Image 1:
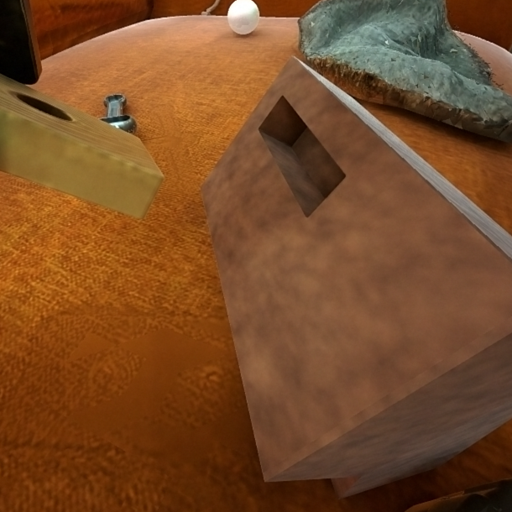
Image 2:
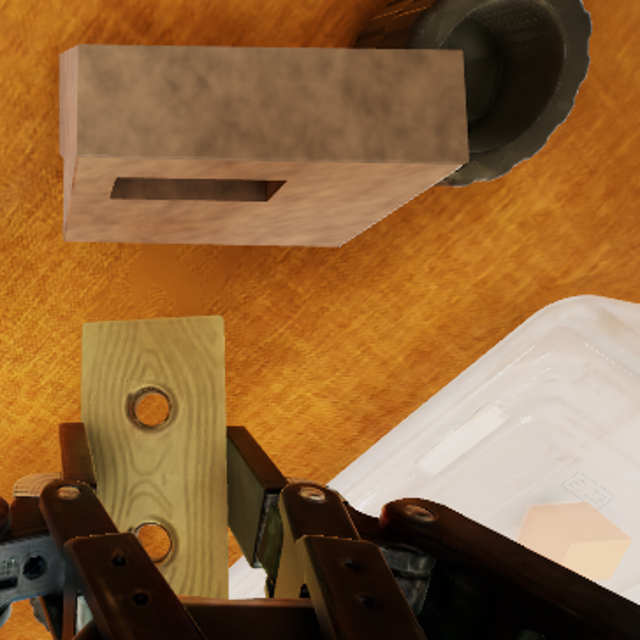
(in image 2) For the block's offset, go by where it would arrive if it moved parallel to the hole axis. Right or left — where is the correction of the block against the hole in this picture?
Right

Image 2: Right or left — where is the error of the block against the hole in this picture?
Left

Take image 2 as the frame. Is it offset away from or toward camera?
Away
